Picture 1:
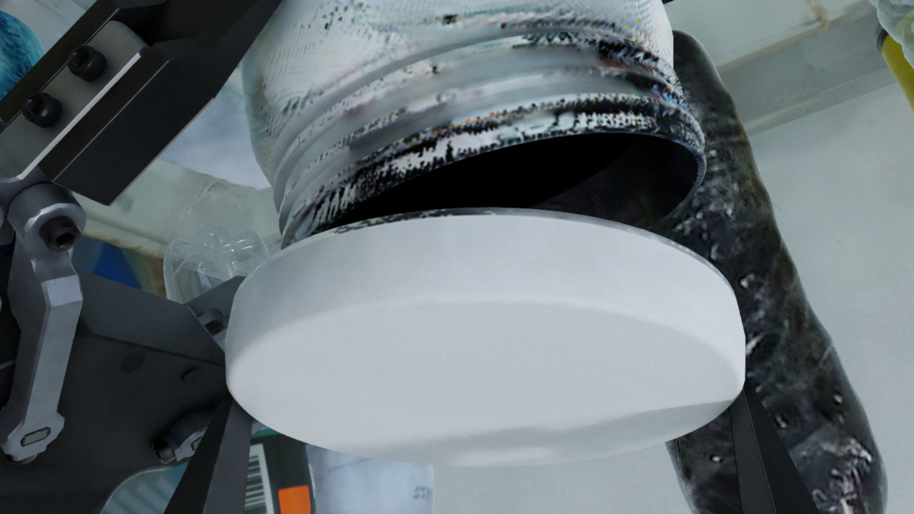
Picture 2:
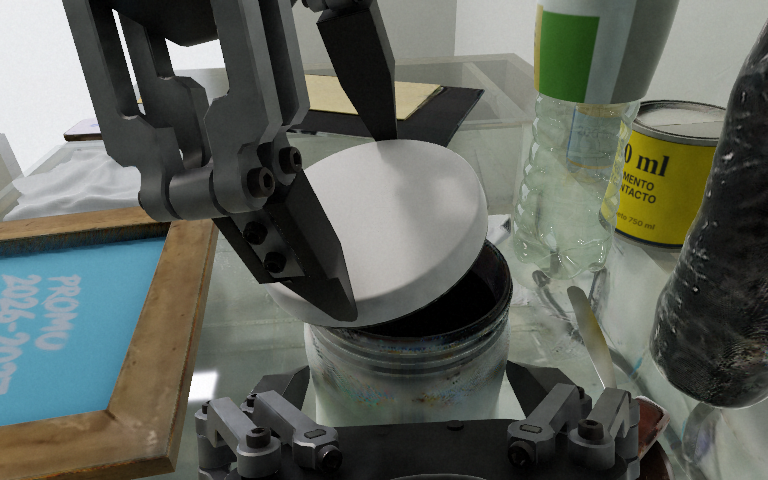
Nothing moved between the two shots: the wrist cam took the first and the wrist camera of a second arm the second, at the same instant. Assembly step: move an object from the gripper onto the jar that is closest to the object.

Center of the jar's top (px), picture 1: [501, 239]
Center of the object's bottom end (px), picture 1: [482, 339]
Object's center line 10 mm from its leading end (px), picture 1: [482, 392]
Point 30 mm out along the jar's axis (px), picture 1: [542, 382]
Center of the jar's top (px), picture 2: [406, 267]
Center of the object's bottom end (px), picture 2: [371, 232]
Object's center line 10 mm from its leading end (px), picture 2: [363, 213]
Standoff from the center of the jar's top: 21.5 mm
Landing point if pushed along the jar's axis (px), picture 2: [373, 277]
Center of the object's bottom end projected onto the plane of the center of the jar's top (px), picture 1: [453, 231]
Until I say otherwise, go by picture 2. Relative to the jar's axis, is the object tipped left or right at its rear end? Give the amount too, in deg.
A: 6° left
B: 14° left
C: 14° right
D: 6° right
B
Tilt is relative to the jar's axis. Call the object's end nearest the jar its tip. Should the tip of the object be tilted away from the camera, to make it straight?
No
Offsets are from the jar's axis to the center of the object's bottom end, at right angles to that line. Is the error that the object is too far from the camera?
No
